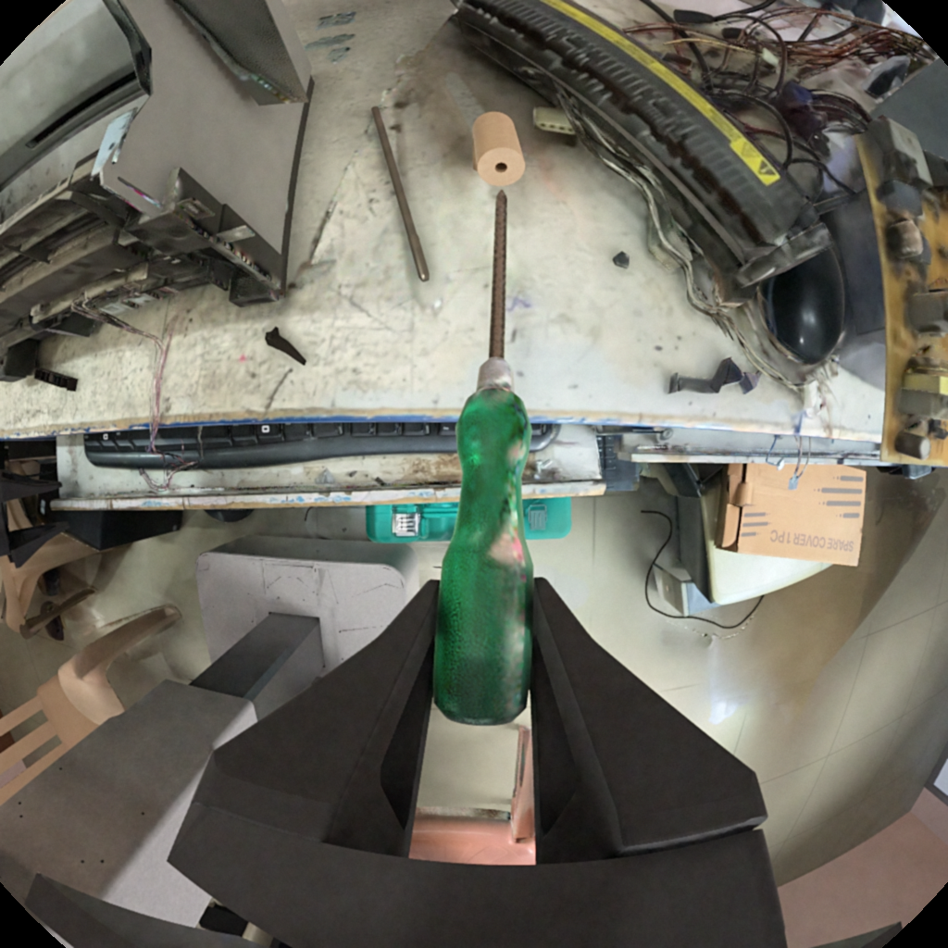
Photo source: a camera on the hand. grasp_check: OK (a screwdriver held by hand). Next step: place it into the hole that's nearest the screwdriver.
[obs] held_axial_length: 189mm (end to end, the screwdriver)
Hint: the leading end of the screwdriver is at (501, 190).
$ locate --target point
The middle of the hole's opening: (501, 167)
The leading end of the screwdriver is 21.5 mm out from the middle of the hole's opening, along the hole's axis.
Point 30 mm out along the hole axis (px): (507, 202)
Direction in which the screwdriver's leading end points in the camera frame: [0.05, -0.95, 0.31]
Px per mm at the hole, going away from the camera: 1.8
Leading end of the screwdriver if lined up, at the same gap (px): (505, 191)
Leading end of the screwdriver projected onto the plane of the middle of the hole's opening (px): (497, 166)
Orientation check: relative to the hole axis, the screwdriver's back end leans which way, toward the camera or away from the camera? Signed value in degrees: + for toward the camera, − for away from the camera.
0
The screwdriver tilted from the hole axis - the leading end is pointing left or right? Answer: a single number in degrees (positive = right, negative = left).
6
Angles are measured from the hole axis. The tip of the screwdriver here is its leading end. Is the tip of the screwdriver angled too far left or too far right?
Too far right
